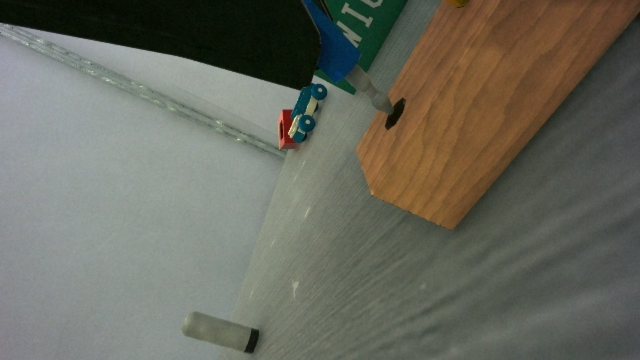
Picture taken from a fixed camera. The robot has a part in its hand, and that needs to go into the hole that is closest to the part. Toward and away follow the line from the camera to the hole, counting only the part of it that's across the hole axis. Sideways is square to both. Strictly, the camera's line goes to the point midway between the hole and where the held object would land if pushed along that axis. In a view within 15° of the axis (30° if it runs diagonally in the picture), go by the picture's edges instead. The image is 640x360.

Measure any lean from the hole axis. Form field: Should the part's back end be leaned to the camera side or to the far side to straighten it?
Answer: The back end should be leaned 7° to the far side.
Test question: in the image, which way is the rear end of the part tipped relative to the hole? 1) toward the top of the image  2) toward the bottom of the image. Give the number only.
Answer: 1
